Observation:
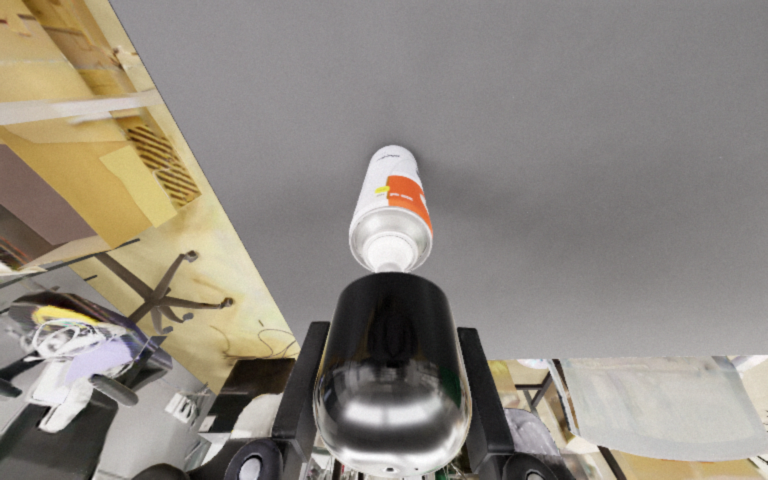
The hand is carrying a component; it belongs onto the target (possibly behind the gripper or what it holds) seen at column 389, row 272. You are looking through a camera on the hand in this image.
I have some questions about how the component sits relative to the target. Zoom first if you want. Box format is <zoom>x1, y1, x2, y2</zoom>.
<zoom>290, 210, 530, 450</zoom>
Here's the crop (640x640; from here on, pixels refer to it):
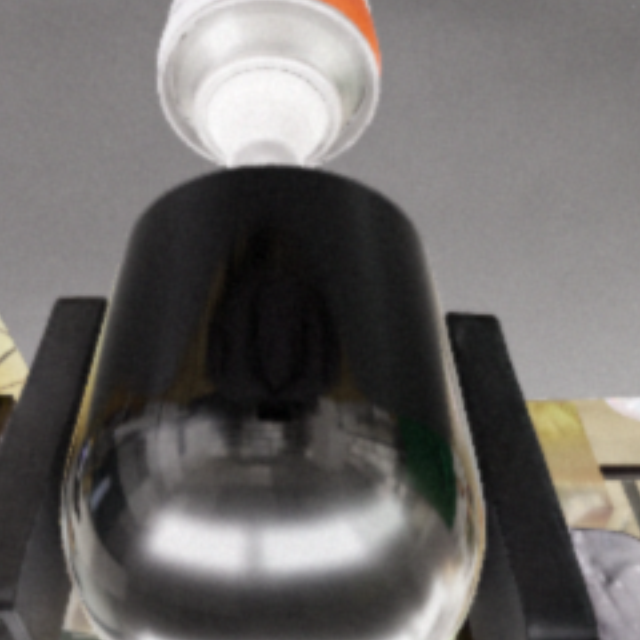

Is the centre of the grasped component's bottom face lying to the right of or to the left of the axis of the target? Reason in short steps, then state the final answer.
Leading end at [274, 275], target at [265, 166]
Gap along the axis ≈ 20.9 mm
Pushed straight on, it lands at [275, 189]
Its miss has a component of 10.9 px to the right
Scale that way ≈ 5.05 px/mm
Offset = 10.9 / 5.05 = 2.2 mm
Final answer: Right

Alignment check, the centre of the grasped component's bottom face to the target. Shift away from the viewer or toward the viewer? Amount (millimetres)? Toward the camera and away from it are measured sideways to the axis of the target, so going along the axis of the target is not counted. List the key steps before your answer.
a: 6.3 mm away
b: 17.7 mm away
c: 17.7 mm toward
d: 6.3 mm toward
Leading end at [274, 275], target at [265, 166]
Gap along the axis ≈ 20.9 mm
Pushed straight on, it lands at [275, 189]
Its miss has a component of 23.2 px away from the viewer
Scale that way ≈ 3.7 px/mm
Offset = 23.2 / 3.7 = 6.3 mm
Final answer: d
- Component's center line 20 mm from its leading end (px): [272, 388]
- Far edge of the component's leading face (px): [271, 361]
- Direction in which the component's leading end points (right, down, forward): [0.05, -0.57, 0.82]
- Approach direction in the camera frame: [0.04, -0.57, 0.82]
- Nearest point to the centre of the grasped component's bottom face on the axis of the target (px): [262, 251]
